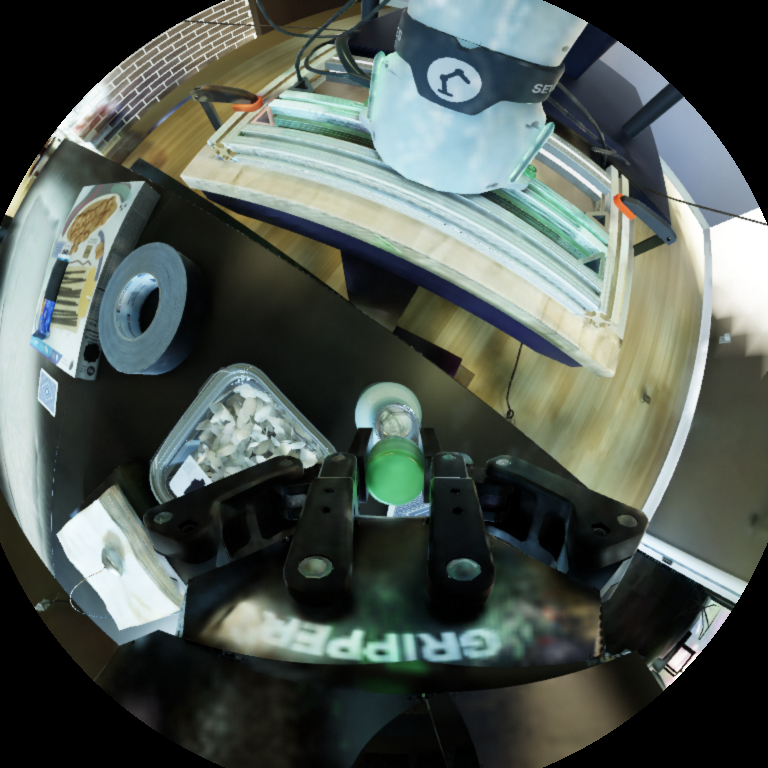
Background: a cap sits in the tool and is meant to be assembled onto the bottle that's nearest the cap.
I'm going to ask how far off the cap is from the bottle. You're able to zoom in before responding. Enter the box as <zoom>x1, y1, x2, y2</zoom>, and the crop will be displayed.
<zoom>330, 390, 470, 530</zoom>
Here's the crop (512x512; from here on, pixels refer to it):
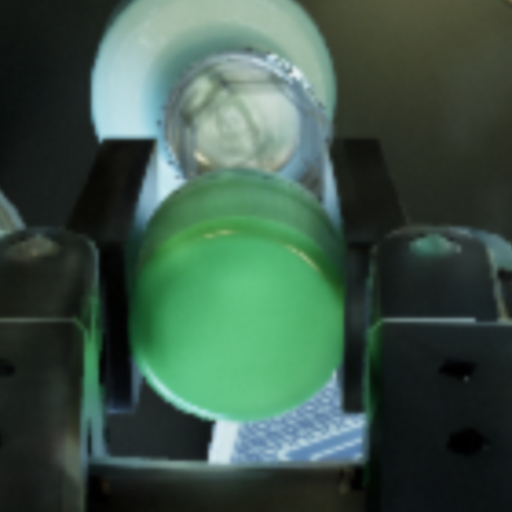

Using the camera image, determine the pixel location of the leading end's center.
(240, 264)

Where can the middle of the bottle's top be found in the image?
(260, 156)

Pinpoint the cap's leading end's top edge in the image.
(240, 165)

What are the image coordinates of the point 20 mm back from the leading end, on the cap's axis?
(238, 327)

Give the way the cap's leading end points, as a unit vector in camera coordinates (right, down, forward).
[0.05, -0.08, 1.00]

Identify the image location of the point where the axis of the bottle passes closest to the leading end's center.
(268, 167)

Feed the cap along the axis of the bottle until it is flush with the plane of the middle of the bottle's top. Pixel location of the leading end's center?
(233, 248)

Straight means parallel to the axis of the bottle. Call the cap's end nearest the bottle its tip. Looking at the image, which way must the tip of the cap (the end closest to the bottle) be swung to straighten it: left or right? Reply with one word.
left

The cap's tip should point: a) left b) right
a

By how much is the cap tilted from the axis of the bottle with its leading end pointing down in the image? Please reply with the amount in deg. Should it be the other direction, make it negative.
-4

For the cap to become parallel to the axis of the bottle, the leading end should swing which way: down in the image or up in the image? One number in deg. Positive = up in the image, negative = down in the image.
-4

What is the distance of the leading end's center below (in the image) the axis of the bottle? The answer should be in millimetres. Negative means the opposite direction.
12.4

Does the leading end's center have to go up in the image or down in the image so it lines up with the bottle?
up

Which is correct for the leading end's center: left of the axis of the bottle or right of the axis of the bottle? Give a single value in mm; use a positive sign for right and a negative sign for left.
-3.4

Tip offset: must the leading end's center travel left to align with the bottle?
no

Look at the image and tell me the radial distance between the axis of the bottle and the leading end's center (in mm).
12.9 mm

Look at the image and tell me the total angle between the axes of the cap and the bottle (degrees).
8°
